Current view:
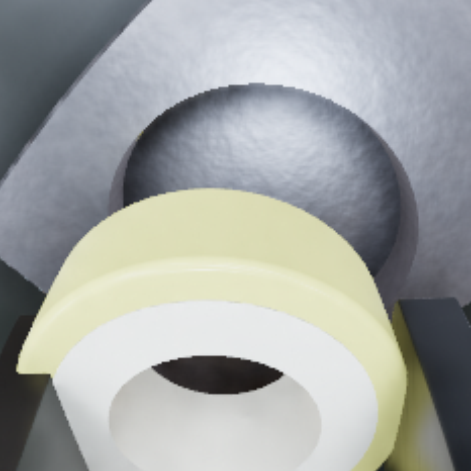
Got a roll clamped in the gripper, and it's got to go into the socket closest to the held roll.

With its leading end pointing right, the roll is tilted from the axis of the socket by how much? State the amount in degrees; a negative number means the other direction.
-4
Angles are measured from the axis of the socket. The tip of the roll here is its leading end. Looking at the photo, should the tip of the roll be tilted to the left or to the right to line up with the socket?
To the right.
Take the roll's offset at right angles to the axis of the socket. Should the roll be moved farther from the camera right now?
No
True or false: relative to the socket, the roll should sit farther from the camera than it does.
False
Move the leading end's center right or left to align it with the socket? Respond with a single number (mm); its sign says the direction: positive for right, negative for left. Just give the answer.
6
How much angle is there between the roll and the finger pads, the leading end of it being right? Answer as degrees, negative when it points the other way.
-3
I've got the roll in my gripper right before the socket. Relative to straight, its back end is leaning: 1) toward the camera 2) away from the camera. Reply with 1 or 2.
2
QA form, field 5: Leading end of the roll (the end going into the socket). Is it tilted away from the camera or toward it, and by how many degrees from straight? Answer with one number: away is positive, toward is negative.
-2°
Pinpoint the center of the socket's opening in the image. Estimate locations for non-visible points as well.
(265, 234)
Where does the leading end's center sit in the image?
(219, 335)
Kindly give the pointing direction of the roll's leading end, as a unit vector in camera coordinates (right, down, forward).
[0.01, -0.63, 0.77]
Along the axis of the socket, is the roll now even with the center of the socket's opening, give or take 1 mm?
No
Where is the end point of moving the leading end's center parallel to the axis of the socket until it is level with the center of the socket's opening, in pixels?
(223, 286)
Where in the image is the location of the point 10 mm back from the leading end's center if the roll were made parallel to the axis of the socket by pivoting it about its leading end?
(214, 386)
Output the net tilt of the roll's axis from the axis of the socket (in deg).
5°
